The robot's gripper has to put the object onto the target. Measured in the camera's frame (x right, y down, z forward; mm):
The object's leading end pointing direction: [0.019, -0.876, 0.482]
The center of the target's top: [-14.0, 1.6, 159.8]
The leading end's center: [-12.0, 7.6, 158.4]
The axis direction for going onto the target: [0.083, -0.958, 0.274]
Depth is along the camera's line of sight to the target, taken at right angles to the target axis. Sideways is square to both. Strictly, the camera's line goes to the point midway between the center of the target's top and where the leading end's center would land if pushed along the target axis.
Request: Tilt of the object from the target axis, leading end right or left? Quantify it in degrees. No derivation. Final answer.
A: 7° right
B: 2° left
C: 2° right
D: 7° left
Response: B

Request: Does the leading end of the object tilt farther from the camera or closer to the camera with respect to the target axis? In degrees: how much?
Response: Farther, 13°

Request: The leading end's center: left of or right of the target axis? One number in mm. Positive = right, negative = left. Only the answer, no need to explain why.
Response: 2
